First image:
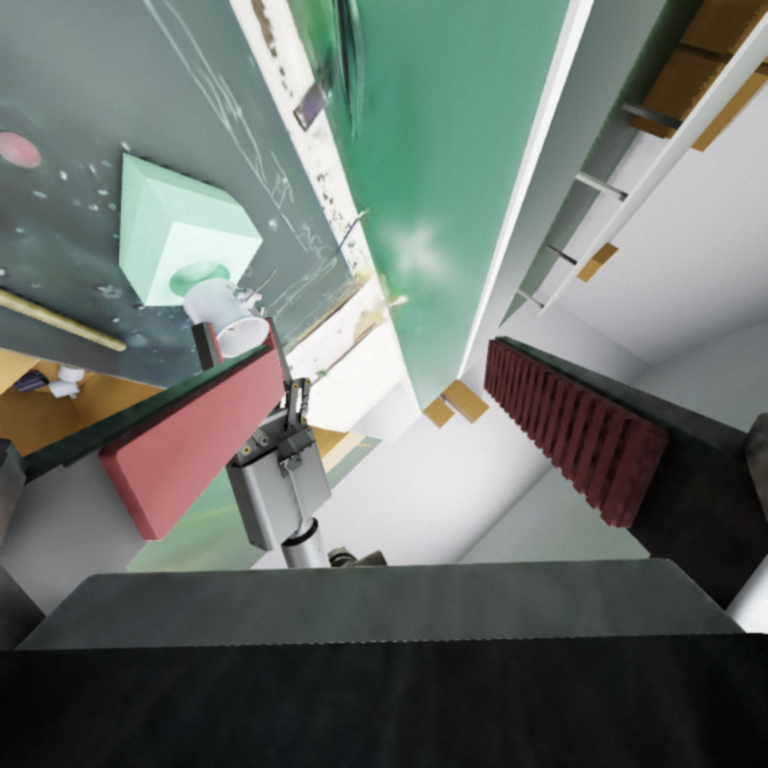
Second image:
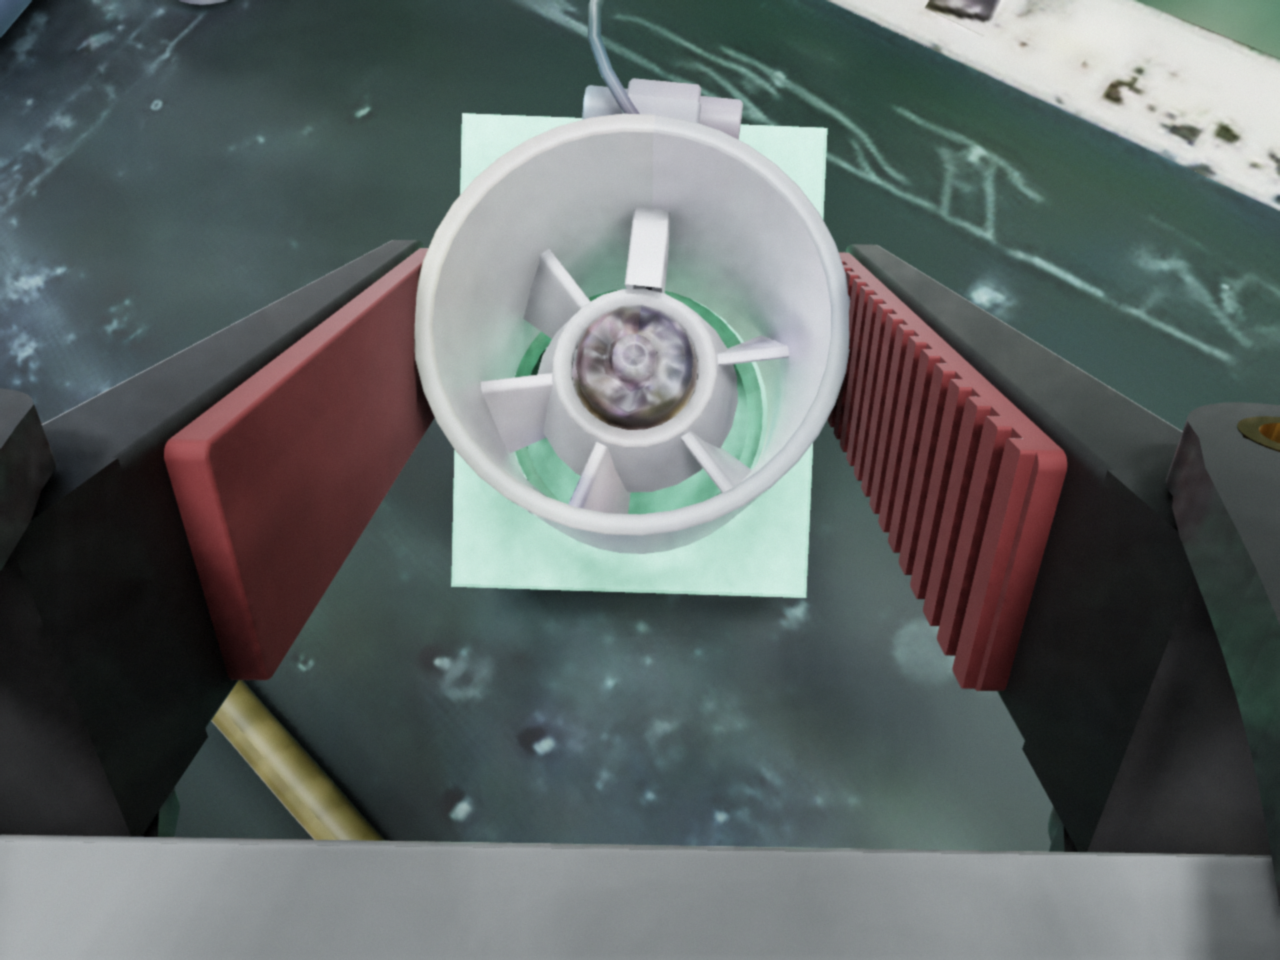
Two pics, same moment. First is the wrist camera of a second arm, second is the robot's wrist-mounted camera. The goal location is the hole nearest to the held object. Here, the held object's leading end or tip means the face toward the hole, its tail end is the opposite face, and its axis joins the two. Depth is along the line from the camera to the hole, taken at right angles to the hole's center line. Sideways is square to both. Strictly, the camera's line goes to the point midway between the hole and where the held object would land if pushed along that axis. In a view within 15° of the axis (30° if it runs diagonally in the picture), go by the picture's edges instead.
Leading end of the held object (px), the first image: (213, 300)
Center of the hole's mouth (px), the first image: (201, 281)
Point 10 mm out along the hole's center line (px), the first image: (206, 289)
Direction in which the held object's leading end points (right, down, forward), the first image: [-0.65, -0.75, 0.14]
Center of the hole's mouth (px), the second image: (636, 414)
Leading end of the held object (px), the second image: (637, 412)
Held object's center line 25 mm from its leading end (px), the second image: (635, 378)
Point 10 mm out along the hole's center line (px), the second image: (636, 413)
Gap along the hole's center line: 23.3 mm
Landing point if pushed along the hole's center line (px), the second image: (636, 415)
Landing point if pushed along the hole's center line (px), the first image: (201, 281)

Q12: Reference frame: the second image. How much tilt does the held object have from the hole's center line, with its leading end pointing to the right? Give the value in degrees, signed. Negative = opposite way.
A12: 1

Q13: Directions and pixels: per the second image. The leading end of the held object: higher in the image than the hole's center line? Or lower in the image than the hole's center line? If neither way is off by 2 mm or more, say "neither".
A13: neither

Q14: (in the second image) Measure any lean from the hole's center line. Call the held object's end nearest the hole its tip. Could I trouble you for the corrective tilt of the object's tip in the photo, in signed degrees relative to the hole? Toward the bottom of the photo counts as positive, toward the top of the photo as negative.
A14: -11°

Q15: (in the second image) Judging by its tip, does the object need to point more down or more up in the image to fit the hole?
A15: up

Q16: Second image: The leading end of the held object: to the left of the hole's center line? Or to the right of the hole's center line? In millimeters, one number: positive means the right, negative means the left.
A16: 0.1
